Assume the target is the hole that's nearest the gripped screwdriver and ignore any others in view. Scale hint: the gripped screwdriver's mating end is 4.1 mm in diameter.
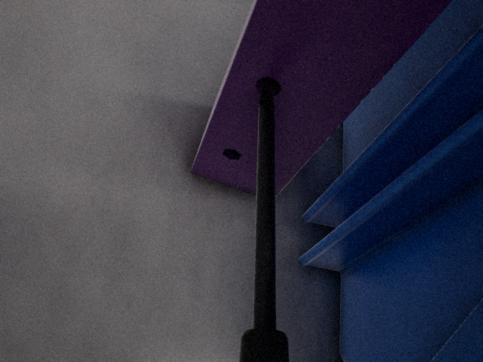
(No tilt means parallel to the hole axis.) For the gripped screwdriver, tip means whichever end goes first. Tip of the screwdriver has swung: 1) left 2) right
1
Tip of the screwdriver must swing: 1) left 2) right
2
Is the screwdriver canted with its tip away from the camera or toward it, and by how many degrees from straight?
Tip away from the camera, 7.5°
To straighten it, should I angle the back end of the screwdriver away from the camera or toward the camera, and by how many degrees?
Away from the camera, 7.5 degrees
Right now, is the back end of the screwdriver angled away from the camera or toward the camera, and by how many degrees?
Toward the camera, 7.5 degrees
